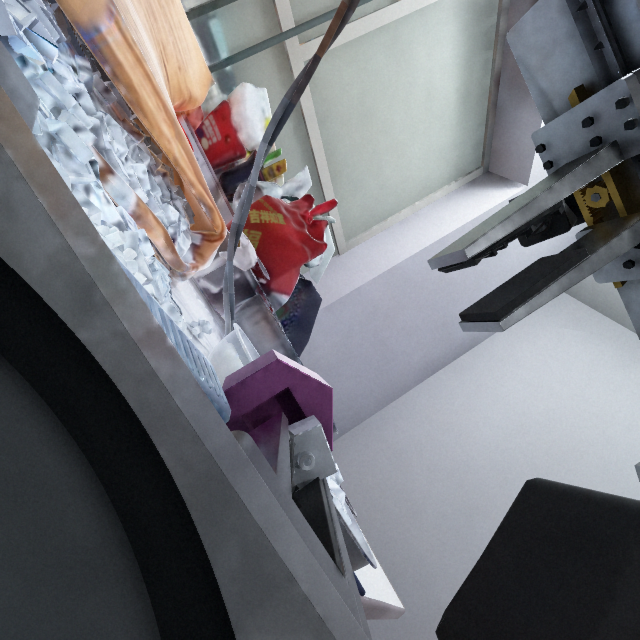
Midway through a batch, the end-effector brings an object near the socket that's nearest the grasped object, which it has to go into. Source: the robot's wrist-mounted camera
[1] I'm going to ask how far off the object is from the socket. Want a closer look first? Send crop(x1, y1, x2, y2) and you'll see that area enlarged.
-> crop(180, 370, 400, 590)
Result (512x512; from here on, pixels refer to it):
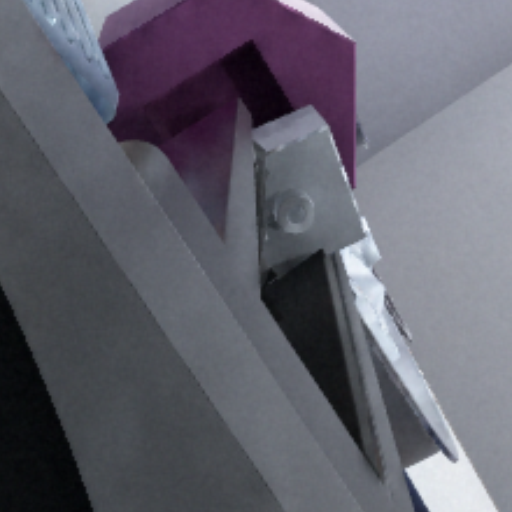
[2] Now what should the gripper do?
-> Swing the object's tail end 2° further from the camera, pivoting on its leading end. Turn it 10° anticlockwise, as seen from its tail end. Move the object 0.0047 m to the left and 0.0100 m nearer to the camera. Then slide it straight in.
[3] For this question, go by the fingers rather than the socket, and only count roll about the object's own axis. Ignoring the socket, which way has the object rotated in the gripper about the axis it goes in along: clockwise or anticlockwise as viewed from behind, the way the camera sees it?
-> clockwise
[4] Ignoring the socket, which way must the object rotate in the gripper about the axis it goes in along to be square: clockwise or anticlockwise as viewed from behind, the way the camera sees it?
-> anticlockwise
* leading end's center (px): [277, 177]
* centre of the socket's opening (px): [229, 124]
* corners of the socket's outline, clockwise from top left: [141, 106], [251, 38], [312, 141], [206, 210]
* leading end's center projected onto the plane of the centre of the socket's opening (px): [275, 171]
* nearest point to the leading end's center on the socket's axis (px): [230, 130]
